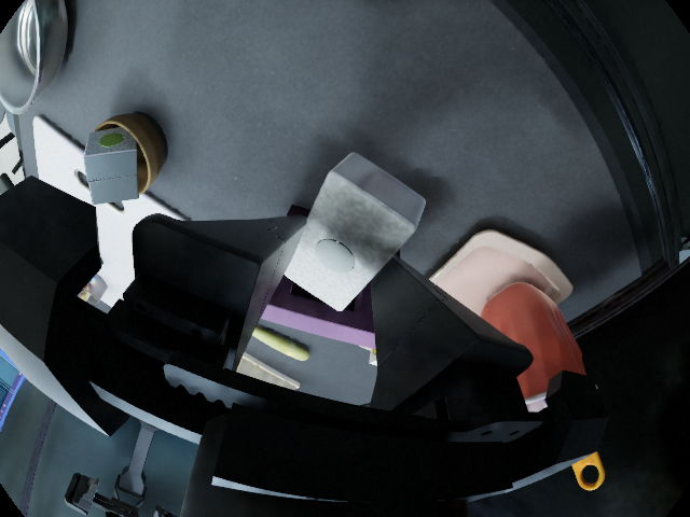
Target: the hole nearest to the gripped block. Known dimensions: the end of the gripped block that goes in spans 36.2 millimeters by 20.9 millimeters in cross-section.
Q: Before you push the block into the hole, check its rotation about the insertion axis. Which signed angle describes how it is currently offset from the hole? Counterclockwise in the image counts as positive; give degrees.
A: -16°
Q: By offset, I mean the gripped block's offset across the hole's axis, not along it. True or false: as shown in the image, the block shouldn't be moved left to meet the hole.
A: True
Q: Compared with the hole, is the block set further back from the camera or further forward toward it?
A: Further forward
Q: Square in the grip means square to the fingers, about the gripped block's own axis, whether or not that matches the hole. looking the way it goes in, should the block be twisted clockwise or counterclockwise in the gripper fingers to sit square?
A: counterclockwise
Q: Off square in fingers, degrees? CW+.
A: +16°
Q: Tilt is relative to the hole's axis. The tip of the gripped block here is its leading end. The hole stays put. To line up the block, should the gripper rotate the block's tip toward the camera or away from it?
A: Rotate the tip 3° toward the camera.
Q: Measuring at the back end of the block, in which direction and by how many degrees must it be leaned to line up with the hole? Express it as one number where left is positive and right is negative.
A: +8°
